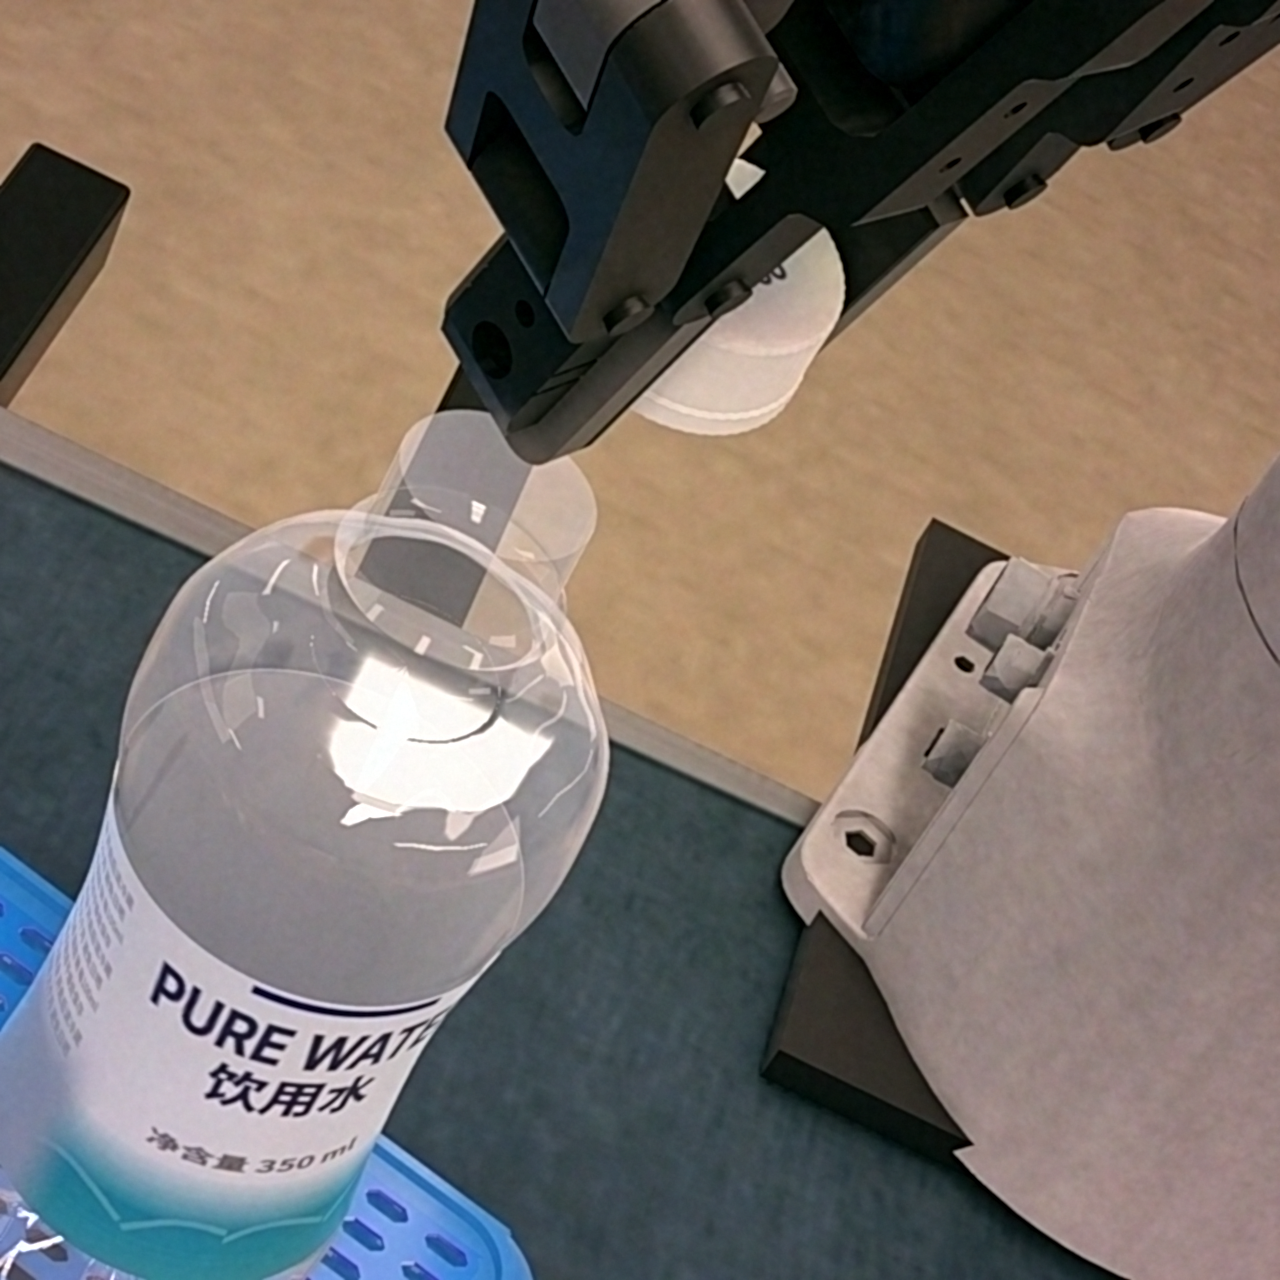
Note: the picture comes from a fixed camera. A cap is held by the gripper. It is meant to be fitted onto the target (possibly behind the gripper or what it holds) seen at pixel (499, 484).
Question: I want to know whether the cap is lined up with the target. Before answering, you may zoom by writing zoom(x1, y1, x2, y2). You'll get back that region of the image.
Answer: zoom(270, 150, 930, 810)
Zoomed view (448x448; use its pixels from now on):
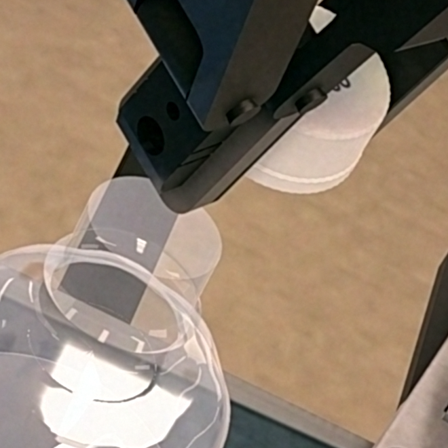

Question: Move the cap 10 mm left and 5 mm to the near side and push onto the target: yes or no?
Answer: No. Tilt the cap's top 3° left and 9° to the far side, pivoting on its lower end. Then make that move, and guide it straight on.

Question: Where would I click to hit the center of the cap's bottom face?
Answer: [275, 120]

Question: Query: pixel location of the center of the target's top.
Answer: [155, 227]

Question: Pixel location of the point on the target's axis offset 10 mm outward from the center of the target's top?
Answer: [176, 186]

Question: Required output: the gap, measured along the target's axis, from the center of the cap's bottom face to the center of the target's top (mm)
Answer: 28

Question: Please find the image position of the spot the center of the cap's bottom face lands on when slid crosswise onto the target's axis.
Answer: [215, 108]

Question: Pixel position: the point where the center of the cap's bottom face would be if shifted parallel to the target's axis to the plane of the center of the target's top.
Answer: [213, 237]
